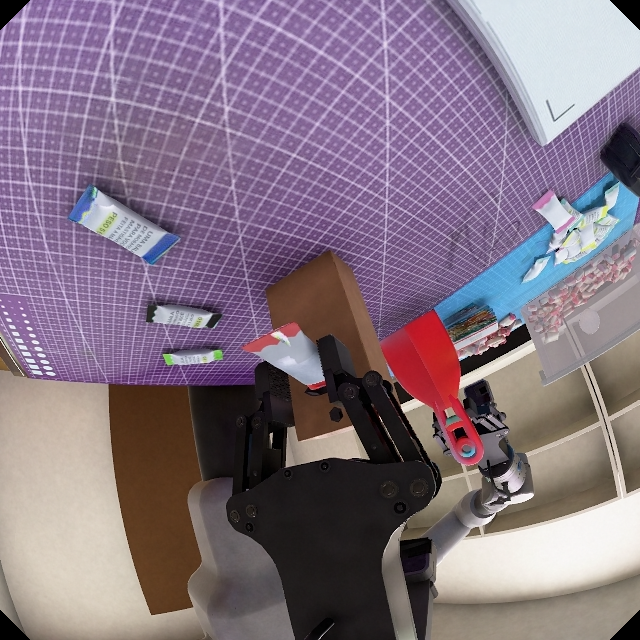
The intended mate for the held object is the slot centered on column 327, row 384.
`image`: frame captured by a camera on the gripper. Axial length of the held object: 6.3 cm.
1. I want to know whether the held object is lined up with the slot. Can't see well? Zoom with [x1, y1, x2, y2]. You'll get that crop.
[220, 290, 410, 480]
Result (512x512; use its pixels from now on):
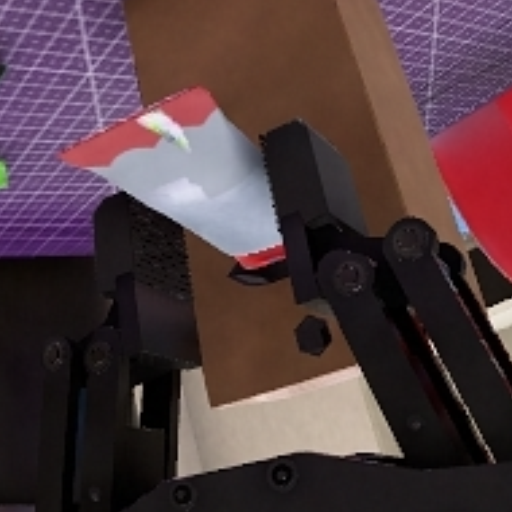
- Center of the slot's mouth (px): (290, 253)
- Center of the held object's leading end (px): (304, 249)
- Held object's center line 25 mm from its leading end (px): (245, 208)
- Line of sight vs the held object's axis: 32.1 degrees
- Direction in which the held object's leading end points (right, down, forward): [0.47, 0.47, 0.75]
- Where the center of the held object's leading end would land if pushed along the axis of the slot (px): (320, 251)
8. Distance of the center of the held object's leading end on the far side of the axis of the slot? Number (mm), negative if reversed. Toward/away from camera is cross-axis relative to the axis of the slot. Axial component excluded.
-7.5
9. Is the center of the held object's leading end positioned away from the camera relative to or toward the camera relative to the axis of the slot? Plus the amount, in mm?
Toward, 7.5 mm
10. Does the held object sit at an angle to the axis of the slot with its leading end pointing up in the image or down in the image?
Down
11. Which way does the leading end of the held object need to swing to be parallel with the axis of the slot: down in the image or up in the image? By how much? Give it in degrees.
Up, 13.5 degrees
